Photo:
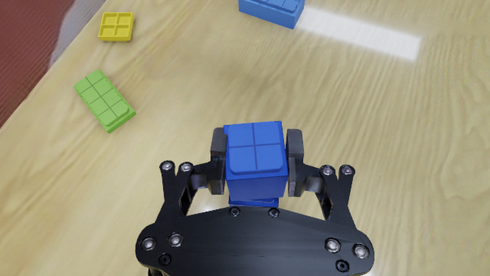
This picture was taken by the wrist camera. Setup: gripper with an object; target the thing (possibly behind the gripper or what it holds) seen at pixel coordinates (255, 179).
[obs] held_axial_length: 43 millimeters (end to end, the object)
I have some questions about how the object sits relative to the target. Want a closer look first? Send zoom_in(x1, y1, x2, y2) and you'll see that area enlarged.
zoom_in(210, 130, 310, 230)
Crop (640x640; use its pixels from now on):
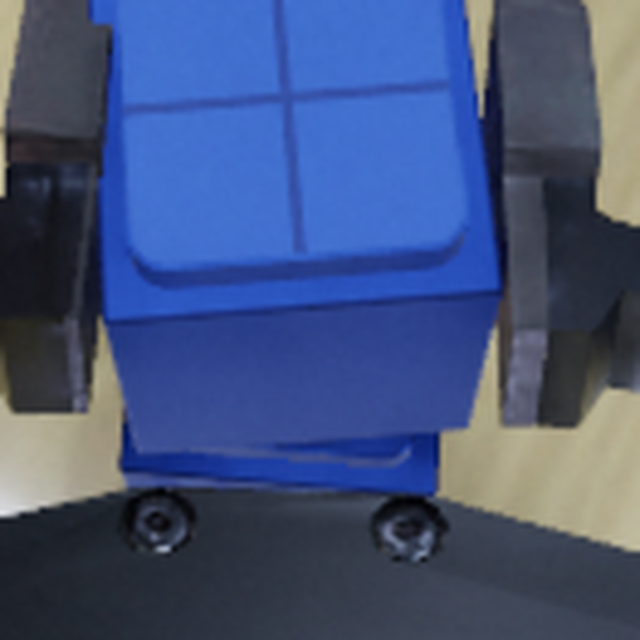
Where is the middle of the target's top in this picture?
[288, 313]
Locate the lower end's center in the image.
[289, 282]
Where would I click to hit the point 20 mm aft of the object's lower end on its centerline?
[288, 206]
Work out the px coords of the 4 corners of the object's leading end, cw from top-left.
[119, 144], [433, 120], [471, 430], [135, 456]
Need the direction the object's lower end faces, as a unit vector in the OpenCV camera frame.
[0.03, 0.43, 0.90]
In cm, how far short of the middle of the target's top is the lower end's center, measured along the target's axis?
Hard to tell when looking along the axis: about 0 to 1.8 cm. A look from the side would settle it.
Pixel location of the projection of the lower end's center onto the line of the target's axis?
[288, 305]
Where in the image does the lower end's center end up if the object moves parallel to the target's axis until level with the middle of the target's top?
[289, 290]
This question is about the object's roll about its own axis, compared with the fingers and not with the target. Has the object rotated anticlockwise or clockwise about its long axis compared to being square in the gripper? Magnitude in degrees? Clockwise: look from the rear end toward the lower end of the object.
6° anticlockwise
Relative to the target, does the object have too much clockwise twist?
No.
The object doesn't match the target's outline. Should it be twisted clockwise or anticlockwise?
clockwise
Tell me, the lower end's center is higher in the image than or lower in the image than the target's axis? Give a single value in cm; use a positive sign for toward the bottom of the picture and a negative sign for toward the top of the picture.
-0.2
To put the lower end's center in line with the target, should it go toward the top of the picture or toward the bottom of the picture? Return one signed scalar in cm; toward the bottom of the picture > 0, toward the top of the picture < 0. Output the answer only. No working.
0.2
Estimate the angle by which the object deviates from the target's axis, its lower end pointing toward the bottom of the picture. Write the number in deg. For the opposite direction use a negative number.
4
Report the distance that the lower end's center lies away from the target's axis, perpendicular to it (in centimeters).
0.2
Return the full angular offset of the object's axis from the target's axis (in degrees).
4
